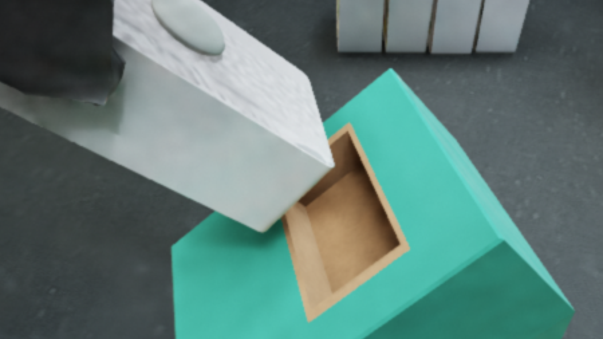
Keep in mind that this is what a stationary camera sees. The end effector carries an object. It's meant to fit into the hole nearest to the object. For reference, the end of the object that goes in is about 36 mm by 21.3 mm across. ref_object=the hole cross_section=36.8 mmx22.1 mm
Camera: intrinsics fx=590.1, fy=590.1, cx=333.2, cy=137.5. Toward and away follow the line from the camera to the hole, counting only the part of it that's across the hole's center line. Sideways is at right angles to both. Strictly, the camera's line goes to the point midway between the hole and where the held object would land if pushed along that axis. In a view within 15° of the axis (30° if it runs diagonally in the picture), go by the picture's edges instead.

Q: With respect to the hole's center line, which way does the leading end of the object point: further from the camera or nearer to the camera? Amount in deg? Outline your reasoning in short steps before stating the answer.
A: Leading end at (289, 150)
30 mm back along its center line: (175, 81)
If it were straight, that would be at (190, 69)
The difference has a component of 5.4 px further from the camera
At about 1.95 px/mm, that's 5.4 / 1.95 = 2.8 mm
Its back end leans asin(2.8 / 30) = 5° that way, so its leading end points nearer to the camera
Final answer: Nearer, 5°

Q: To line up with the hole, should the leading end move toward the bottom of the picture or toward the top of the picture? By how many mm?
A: Down, 5.0 mm

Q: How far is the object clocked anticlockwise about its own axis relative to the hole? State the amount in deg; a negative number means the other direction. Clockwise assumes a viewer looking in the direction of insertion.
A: -3

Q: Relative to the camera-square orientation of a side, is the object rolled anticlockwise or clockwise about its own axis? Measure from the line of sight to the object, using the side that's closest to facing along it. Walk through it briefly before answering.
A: Across its leading end, its midline runs from (259, 180) to (321, 118)
Square to the camera, that would run from (265, 190) to (314, 109)
So it's rolled about 27° clockwise
Final answer: Clockwise

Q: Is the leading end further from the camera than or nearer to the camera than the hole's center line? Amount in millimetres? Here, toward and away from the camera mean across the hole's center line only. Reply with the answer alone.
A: Further, 14.3 mm

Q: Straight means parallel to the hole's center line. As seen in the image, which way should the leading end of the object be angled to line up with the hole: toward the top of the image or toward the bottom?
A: bottom

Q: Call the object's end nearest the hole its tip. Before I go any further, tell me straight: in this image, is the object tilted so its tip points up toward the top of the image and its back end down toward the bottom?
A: Yes
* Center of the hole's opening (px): (331, 211)
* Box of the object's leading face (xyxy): [253, 76, 336, 235]
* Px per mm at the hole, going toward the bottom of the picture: 4.7
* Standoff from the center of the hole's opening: 8.6 mm
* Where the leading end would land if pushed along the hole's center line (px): (313, 169)
